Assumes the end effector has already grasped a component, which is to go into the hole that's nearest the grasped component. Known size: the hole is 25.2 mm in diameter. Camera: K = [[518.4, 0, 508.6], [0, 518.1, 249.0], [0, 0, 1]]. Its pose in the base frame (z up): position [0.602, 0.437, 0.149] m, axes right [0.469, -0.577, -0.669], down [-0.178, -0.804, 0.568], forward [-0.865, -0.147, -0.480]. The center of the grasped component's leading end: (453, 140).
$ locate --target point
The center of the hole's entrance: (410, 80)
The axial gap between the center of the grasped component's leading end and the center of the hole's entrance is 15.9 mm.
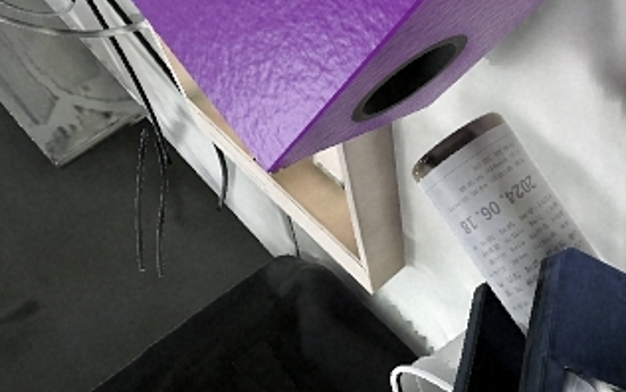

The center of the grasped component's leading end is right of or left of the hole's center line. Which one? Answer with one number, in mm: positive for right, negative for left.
0.0

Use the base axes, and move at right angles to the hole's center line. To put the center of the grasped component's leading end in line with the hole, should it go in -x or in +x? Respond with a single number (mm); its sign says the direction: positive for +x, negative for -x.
-2.1

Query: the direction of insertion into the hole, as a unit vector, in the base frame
[0.00, 1.00, 0.00]

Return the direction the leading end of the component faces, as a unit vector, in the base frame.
[-0.03, 1.00, -0.03]

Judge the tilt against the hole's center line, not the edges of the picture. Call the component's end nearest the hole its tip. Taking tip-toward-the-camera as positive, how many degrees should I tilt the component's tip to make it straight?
3 degrees

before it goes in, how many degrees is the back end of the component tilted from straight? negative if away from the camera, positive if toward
+3°

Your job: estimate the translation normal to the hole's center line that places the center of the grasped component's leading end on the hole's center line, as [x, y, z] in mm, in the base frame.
[-2.1, 0.0, -1.3]
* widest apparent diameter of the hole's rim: 115 px
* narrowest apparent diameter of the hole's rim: 26 px
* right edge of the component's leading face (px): (497, 109)
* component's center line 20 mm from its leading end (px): (505, 215)
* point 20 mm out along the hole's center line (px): (464, 156)
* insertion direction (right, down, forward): [-0.58, -0.80, -0.15]
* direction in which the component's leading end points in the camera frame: [-0.57, -0.82, -0.10]
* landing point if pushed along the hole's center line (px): (409, 78)
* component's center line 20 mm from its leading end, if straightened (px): (505, 214)
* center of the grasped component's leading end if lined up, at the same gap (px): (453, 140)
